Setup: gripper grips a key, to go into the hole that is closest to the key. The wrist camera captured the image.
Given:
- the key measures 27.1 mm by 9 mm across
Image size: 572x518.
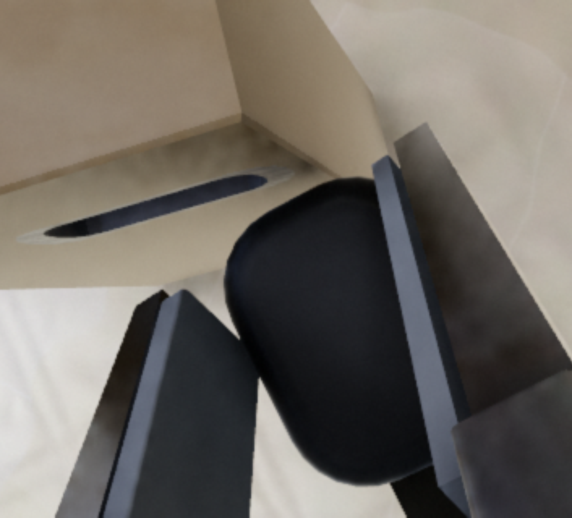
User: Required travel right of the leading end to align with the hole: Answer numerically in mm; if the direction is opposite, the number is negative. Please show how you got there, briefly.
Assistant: Leading end at (294, 198), hole at (156, 208)
Gap along the axis ≈ 2.8 mm
Pushed straight in, it lands at (289, 177)
Its miss has a component of 136.4 px right
Scale that way ≈ 8.36 px/mm
Offset = 136.4 / 8.36 = 16.3 mm
Answer: -16.3
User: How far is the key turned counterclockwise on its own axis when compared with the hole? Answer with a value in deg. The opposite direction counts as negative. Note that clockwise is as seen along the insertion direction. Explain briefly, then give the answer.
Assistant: Across its leading end, its midline runs from (233, 230) to (357, 165)
Matched to the hole, that would run from (234, 230) to (357, 165)
So it's rolled about 1° clockwise
Answer: -1
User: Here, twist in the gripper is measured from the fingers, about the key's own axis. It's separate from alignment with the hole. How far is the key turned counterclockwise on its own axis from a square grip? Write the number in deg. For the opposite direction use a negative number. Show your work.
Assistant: Across its leading end, its midline runs from (233, 230) to (357, 165)
Square in the fingers, that would run from (236, 230) to (355, 165)
So it's rolled about 6° clockwise
Answer: -6
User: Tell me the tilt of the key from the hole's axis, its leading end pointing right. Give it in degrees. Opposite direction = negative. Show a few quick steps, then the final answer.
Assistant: Leading end at (294, 198)
30 mm back along its center line: (404, 419)
If it were straight, that would be at (352, 440)
The difference has a component of 55.2 px right
At about 8.25 px/mm, that's 55.2 / 8.25 = 6.7 mm
Its back end leans asin(6.7 / 30) = 13° that way, so its leading end points left
Answer: -13
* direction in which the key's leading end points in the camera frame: [-0.45, -0.89, 0.02]
